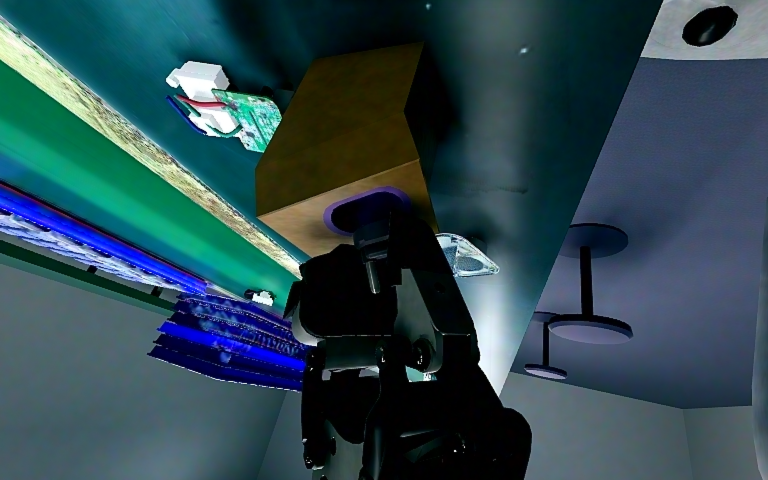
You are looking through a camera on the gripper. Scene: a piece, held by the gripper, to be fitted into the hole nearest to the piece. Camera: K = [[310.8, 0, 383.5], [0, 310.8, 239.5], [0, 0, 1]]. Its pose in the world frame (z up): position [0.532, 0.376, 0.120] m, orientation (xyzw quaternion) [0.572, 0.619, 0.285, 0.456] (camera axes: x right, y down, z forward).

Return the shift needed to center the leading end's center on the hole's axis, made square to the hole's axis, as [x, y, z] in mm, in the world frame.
[-7.6, -4.9, 2.4]
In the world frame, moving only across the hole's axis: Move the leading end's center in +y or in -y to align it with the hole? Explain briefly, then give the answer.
Move right ≈ -5.3 mm, along [-0.02, 0.90, -0.44]
Move away from the camera ≈ -7.7 mm, along [1.00, 0.02, -0.01]
y: -5.3 × 0.9 + -7.7 × 0.02 = -4.9 mm
Answer: -y
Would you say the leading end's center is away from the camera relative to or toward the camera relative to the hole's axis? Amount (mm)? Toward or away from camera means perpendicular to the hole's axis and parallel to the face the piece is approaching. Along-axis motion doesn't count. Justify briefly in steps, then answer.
Leading end at (383, 227), hole at (368, 214)
Gap along the axis ≈ 3.8 mm
Pushed straight in, it lands at (381, 220)
Its miss has a component of 9.0 px away from the camera
Scale that way ≈ 1.17 px/mm
Offset = 9.0 / 1.17 = 7.7 mm
Answer: 7.7 mm away
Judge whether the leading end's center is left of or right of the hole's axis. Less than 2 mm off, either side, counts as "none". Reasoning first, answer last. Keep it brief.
Leading end at (383, 227), hole at (368, 214)
Gap along the axis ≈ 3.8 mm
Pushed straight in, it lands at (381, 220)
Its miss has a component of 12.0 px right
Scale that way ≈ 2.25 px/mm
Offset = 12.0 / 2.25 = 5.3 mm
Answer: Right
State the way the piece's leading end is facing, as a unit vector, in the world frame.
[-0.23, -0.42, -0.88]
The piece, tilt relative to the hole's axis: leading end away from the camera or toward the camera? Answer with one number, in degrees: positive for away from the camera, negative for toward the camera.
-13
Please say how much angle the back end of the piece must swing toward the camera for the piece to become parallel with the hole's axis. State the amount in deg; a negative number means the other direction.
+13
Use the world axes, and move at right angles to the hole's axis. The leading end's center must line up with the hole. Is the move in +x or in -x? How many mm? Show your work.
Move right ≈ -5.3 mm, along [-0.02, 0.90, -0.44]
Move away from the camera ≈ -7.7 mm, along [1.00, 0.02, -0.01]
x: -5.3 × -0.02 + -7.7 × 1.0 = -7.6 mm
Answer: 7.6 mm -x
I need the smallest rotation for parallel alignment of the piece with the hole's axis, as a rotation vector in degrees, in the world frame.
[0, -12, 6]
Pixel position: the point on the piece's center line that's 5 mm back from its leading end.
(385, 237)
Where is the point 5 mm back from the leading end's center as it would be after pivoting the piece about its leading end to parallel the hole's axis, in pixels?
(385, 236)
